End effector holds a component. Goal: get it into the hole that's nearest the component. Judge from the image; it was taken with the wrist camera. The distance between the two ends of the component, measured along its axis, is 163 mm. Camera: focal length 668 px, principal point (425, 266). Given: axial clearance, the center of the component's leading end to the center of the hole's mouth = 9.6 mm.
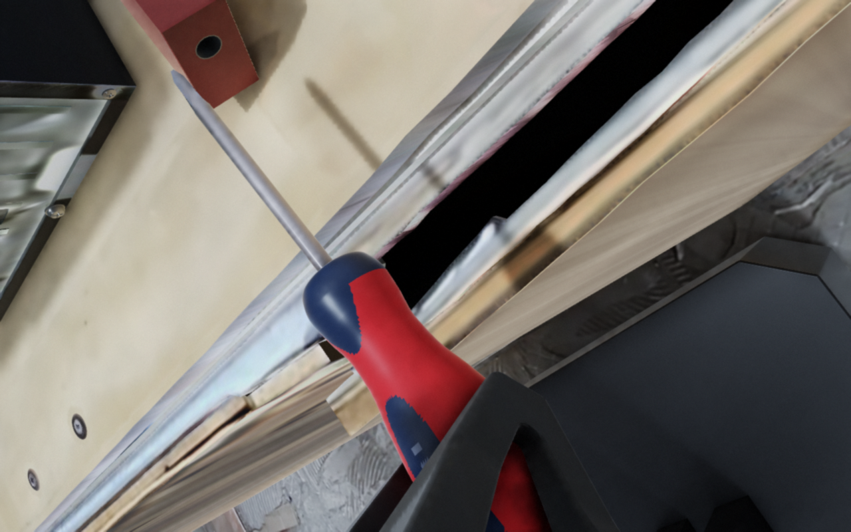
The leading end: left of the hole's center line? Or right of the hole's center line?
left

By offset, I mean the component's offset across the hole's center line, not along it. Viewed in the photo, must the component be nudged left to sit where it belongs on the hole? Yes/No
No

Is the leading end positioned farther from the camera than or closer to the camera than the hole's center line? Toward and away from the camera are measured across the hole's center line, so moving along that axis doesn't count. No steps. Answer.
closer

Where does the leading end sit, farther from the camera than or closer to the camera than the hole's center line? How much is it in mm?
12 mm closer

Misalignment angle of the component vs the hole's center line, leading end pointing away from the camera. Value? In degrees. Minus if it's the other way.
-1

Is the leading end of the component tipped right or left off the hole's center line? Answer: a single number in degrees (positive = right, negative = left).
0

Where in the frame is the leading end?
(172, 70)

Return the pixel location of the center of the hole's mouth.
(208, 47)

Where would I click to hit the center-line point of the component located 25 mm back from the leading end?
(223, 135)

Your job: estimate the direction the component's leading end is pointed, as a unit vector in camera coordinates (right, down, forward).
[-0.62, -0.74, 0.25]

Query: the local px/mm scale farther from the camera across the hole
2.4

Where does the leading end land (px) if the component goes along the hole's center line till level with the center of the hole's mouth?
(154, 47)
